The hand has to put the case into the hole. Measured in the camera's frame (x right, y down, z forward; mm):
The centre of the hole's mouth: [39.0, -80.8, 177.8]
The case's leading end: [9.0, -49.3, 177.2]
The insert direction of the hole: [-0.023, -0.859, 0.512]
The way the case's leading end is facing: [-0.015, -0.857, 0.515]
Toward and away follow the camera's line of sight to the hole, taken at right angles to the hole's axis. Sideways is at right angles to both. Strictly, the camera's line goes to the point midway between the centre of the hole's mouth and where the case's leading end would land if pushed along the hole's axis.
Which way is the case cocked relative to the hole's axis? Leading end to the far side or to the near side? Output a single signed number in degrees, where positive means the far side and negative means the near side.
0

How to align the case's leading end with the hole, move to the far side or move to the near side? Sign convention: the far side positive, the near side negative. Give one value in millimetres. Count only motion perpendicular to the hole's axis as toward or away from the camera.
-8

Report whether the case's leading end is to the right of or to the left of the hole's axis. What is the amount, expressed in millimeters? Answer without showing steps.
Left, 33 mm

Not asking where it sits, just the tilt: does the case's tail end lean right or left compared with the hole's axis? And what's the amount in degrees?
0 degrees
